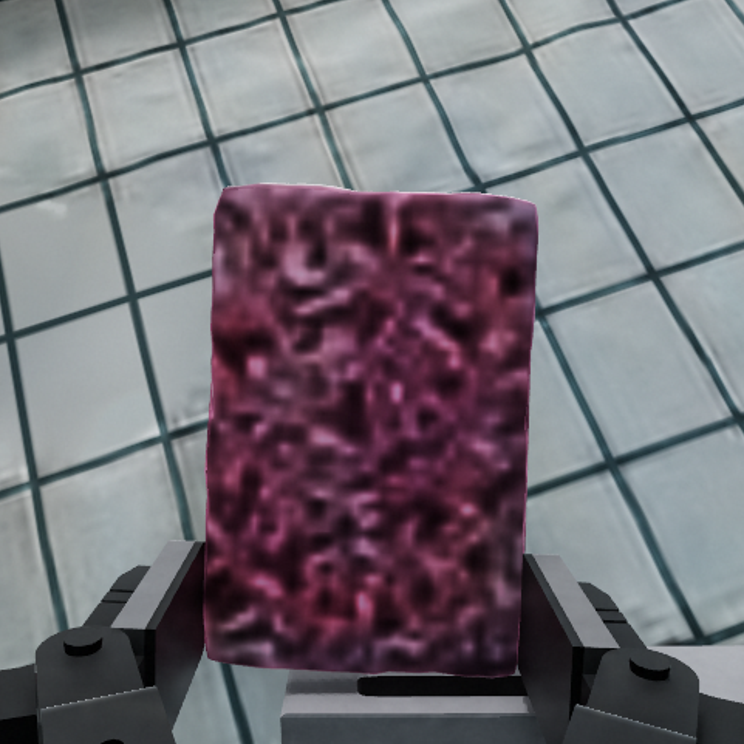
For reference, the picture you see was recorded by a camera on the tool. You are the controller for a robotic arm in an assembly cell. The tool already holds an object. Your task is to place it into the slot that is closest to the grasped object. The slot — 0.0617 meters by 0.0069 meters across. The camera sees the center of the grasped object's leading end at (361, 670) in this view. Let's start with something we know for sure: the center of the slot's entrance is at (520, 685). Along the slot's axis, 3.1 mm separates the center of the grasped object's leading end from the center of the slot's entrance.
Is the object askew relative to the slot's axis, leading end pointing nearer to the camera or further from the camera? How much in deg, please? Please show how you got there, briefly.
Leading end at (361, 670)
50 mm back along its center line: (368, 407)
If it were straight, that would be at (353, 410)
The difference has a component of 5.2 px further from the camera
At about 1.25 px/mm, that's 5.2 / 1.25 = 4.2 mm
Its back end leans asin(4.2 / 50) = 5° that way, so its leading end points nearer to the camera
Answer: 5 degrees nearer

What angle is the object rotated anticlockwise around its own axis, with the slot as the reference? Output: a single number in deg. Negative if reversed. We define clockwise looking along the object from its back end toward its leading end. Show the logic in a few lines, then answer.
Across its leading end, its midline runs from (211, 664) to (512, 676)
Matched to the slot, that would run from (211, 663) to (513, 677)
So it's rolled about 1° anticlockwise
Answer: 1

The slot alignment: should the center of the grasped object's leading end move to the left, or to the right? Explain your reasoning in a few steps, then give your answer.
Leading end at (361, 670), slot at (520, 685)
Gap along the axis ≈ 3.1 mm
Pushed straight in, it lands at (361, 685)
Its miss has a component of 159.4 px to the left
Scale that way ≈ 5.34 px/mm
Offset = 159.4 / 5.34 = 29.9 mm
Answer: right

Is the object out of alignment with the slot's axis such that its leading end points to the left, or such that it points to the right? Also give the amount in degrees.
3 degrees left
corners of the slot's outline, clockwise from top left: (357, 676), (680, 674), (695, 695), (356, 697)
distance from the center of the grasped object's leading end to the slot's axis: 29.9 mm
